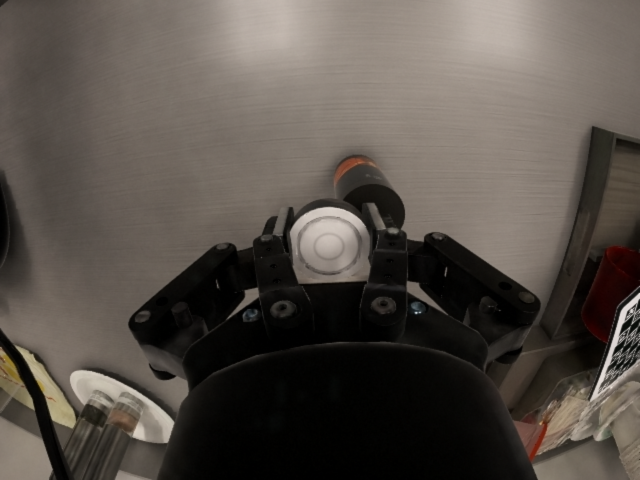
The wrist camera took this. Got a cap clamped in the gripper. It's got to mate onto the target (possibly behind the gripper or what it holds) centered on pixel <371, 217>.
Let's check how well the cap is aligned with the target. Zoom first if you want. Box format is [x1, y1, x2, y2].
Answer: [200, 70, 490, 360]
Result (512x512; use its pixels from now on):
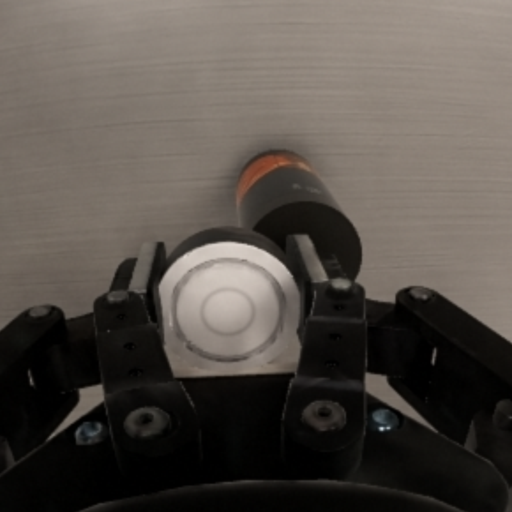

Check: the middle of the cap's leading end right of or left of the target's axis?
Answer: left

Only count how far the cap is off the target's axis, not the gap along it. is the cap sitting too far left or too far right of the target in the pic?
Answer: too far left

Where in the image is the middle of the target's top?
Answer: (303, 259)

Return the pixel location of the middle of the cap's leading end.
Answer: (227, 291)

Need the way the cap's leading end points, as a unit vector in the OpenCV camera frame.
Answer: [0.02, -0.46, 0.89]

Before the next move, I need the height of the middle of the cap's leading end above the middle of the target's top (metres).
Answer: 0.0226 m

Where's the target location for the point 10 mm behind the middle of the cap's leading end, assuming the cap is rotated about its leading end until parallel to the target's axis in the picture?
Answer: (227, 307)

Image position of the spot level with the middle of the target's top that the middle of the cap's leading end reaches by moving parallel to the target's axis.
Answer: (226, 261)
